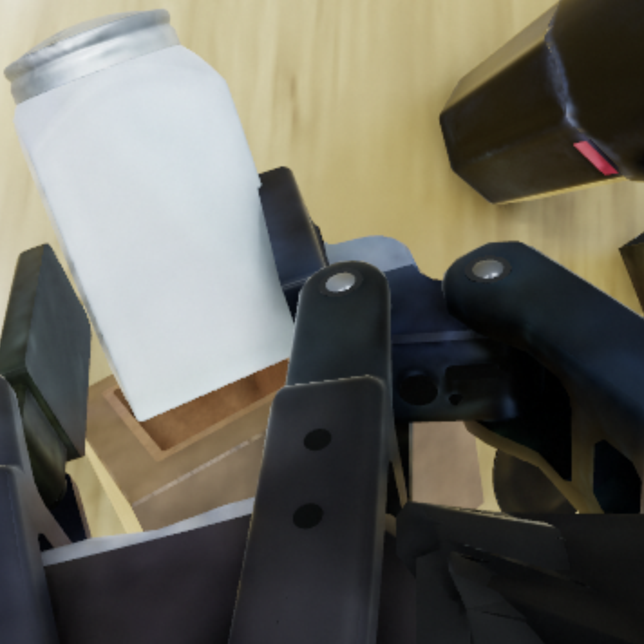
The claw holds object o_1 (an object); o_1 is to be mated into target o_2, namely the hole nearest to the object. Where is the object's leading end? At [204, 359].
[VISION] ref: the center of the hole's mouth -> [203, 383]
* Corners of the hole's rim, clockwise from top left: [112, 391], [236, 326], [306, 373], [163, 452]
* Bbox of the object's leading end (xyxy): [110, 307, 315, 424]
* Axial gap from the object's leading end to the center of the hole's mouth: 1.81 cm
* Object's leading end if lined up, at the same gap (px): [178, 316]
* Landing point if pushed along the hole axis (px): [231, 432]
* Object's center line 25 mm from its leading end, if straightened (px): [161, 245]
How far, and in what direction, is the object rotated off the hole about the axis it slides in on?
7 degrees clockwise
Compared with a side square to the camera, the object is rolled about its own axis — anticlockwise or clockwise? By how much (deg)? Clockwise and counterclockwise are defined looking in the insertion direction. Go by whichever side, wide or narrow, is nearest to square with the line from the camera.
9° anticlockwise
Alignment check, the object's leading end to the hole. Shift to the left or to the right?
Left
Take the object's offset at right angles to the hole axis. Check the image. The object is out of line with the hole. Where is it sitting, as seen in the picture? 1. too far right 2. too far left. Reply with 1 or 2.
1
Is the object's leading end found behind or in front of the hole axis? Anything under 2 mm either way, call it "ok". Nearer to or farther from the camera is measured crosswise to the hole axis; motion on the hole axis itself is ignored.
In front
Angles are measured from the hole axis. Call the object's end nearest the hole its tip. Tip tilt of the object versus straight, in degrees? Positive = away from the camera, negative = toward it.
-7°
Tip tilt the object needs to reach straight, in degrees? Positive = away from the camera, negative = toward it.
+7°
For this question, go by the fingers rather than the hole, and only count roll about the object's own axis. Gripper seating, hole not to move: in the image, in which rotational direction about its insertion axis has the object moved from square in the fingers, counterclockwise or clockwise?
Counterclockwise
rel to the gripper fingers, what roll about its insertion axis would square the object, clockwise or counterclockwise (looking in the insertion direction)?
clockwise
